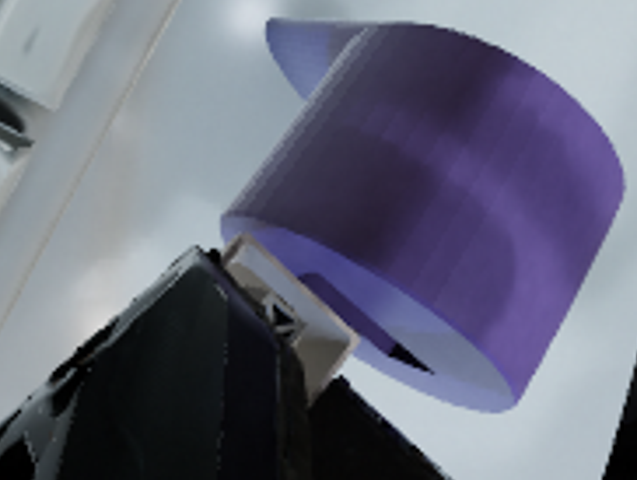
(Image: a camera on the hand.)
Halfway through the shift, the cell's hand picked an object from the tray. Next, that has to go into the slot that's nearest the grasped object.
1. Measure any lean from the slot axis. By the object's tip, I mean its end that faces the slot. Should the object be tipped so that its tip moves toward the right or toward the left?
Its tip should move toward the left.
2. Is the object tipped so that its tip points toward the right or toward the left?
Its tip points toward the right.
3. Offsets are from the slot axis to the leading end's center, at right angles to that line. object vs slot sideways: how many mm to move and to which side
11 mm, right
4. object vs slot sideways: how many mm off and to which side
11 mm, left
